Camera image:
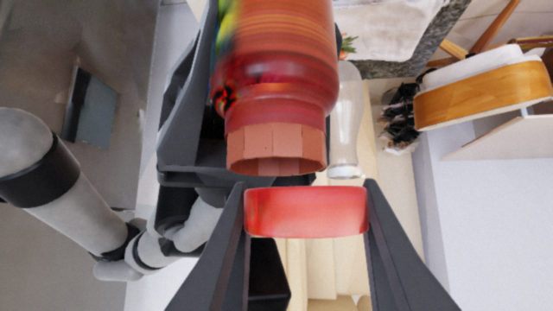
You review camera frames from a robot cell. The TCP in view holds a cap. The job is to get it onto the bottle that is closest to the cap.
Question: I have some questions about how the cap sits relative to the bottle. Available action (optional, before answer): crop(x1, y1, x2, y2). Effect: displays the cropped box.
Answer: crop(180, 51, 440, 311)
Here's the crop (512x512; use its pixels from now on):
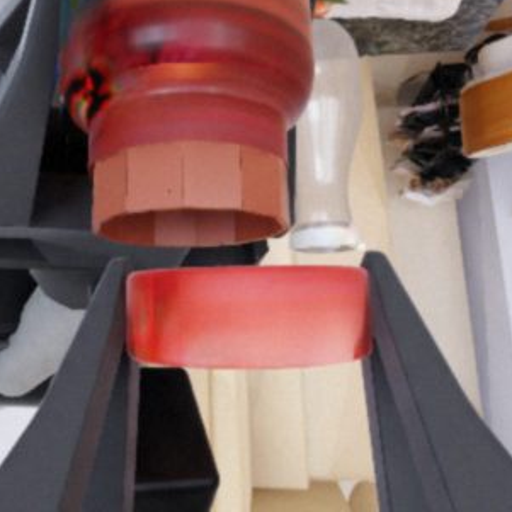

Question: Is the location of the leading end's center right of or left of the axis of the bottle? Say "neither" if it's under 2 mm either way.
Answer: Right

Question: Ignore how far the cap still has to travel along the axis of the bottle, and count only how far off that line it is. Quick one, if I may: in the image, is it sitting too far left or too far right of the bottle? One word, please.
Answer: right

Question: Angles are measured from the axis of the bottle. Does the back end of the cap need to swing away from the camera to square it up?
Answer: No

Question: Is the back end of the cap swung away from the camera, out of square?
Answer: Yes

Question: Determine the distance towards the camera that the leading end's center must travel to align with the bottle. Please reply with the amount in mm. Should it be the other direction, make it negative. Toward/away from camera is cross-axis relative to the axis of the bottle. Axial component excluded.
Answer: -2

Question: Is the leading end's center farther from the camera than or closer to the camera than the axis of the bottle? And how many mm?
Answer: Closer, 2 mm
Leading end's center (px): (245, 270)
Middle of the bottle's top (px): (189, 231)
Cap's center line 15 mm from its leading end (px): (247, 347)
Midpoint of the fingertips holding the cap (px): (244, 266)
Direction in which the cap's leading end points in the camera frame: [-0.02, -0.99, 0.15]
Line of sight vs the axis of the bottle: 78 deg

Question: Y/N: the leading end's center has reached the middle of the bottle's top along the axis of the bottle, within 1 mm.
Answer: No
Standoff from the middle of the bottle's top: 9 mm
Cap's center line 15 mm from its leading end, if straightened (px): (247, 347)
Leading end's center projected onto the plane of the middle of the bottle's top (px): (243, 227)
